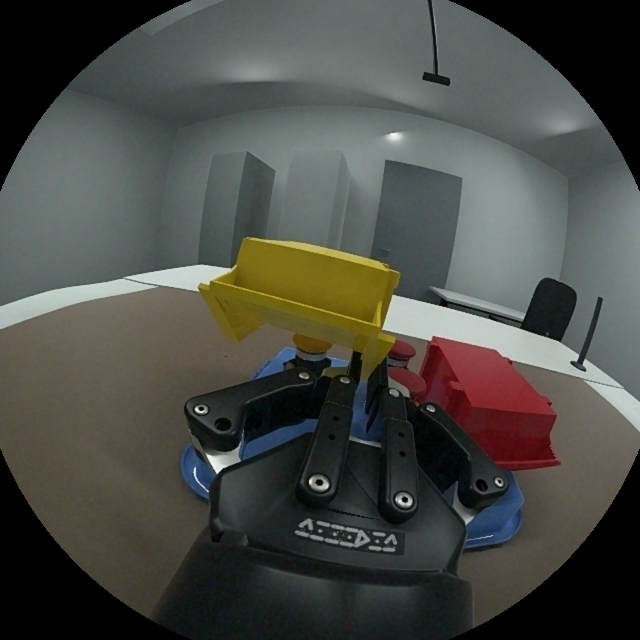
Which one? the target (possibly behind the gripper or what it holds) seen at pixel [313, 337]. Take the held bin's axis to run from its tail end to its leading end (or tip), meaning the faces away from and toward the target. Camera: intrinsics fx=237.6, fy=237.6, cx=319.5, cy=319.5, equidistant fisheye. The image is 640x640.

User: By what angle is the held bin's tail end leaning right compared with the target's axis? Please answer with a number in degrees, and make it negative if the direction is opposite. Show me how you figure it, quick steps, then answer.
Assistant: Leading end at [314, 329]
50 mm back along its center line: [325, 279]
If it were straight, that would be at [322, 279]
The difference has a component of 3.8 px right
At about 1.09 px/mm, that's 3.8 / 1.09 = 3.5 mm
Its tail end leans asin(3.5 / 50) = 4° that way, so its leading end points left
=> +4

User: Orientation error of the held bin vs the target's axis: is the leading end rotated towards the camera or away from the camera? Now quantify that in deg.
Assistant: 1 deg away

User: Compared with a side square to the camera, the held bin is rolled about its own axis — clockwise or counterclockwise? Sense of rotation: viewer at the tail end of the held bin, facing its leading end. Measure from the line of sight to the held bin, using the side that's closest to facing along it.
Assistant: Clockwise

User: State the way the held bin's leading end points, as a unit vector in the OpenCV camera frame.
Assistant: [-0.22, 0.92, 0.32]

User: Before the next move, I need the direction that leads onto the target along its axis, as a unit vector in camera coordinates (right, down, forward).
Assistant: [-0.15, 0.94, 0.31]

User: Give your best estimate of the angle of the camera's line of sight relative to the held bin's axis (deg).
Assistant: 69

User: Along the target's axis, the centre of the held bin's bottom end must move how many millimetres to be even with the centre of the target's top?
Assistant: 5.5 mm

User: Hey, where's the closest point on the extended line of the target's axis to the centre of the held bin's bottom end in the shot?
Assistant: [314, 331]

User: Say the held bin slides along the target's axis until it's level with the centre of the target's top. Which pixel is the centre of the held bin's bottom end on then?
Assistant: [313, 334]
